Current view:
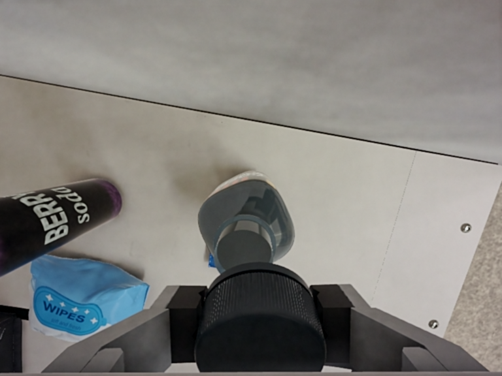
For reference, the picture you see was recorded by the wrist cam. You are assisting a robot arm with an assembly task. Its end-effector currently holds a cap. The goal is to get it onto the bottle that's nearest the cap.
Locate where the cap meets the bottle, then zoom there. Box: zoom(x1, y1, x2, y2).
zoom(150, 146, 380, 376)
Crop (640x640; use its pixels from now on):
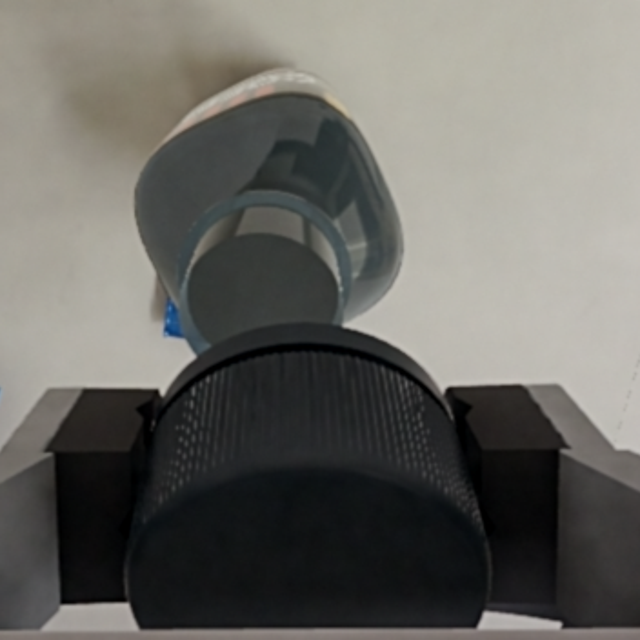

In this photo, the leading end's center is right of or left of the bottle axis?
right

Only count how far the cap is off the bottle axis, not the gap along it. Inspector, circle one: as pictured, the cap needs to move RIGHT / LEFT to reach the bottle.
Left

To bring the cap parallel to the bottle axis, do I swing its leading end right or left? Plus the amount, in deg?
1.2° right

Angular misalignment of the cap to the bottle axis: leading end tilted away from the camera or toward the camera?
toward

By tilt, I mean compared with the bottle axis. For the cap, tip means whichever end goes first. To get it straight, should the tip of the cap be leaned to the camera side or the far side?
Lean it 10.4° to the far side.

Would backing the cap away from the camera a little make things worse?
No

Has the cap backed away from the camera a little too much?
No

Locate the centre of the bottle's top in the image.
(261, 311)

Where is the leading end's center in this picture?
(302, 446)

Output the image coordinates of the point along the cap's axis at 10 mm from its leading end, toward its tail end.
(305, 518)

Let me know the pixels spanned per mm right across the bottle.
5.1

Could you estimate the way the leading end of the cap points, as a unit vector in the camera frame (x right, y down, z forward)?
[0.00, -0.35, 0.94]

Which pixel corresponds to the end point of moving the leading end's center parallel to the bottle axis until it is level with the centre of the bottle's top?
(299, 296)

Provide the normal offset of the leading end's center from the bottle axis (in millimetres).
8.2
